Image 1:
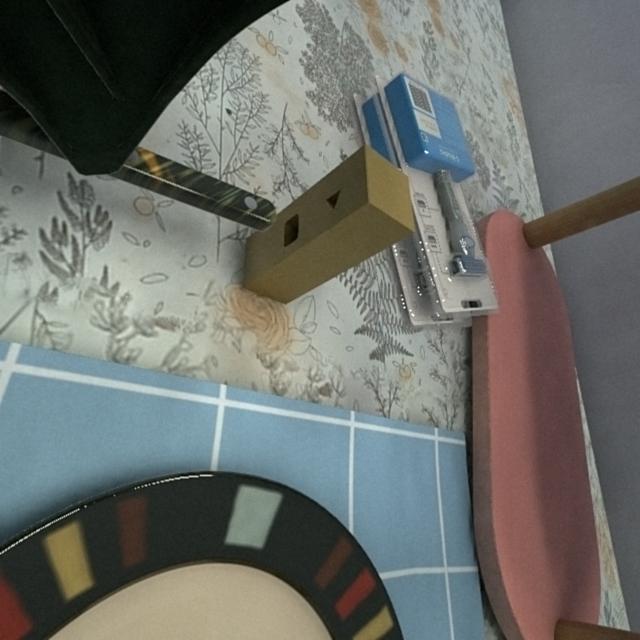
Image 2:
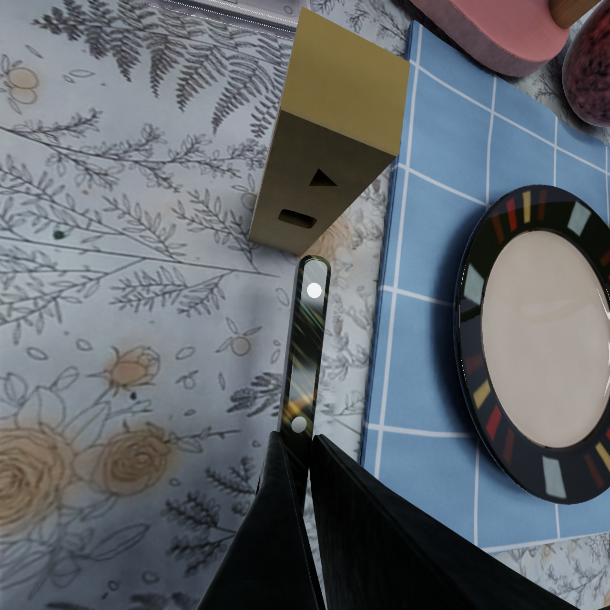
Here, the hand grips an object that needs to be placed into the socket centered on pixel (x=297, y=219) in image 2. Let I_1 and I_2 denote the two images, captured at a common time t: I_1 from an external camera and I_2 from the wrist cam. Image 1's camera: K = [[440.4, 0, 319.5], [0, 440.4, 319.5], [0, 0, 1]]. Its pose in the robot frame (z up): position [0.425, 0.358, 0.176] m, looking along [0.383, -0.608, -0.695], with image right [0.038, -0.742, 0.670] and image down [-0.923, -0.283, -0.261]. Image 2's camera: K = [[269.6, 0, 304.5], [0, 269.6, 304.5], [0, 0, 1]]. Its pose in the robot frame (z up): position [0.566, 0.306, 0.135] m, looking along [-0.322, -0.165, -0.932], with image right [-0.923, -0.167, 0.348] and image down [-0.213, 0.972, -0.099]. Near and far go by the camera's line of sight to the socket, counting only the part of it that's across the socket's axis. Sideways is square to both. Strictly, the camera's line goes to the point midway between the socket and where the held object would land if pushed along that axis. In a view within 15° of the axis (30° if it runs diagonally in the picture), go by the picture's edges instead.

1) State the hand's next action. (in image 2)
Tilt the object's tail end 3.4 deg to the left and 4.4 deg nearer to the camera, pivoting on its leading end. Shift the object 9 mm to the left and 7 mm further from the camera. Then slide it straight in.
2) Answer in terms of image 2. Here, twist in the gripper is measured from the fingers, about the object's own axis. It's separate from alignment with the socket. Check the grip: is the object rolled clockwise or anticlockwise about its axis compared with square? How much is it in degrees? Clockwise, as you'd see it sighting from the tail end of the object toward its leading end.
Clockwise, 6.1 deg
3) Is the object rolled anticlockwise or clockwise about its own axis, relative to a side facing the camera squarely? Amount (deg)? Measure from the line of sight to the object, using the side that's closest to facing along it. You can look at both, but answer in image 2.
Clockwise, 17.7 deg
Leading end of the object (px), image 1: (272, 218)
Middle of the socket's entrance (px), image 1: (291, 230)
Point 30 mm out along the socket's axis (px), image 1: (235, 201)
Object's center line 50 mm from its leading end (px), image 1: (153, 172)
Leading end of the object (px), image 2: (314, 257)
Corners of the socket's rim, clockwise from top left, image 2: (282, 207), (318, 219), (310, 229), (277, 219)
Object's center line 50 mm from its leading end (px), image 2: (298, 394)
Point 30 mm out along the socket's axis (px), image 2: (284, 290)
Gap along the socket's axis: 17 mm
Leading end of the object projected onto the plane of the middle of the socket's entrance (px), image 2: (321, 215)
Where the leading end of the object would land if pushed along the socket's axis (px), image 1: (303, 234)
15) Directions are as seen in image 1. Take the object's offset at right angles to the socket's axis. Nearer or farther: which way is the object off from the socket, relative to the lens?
Nearer
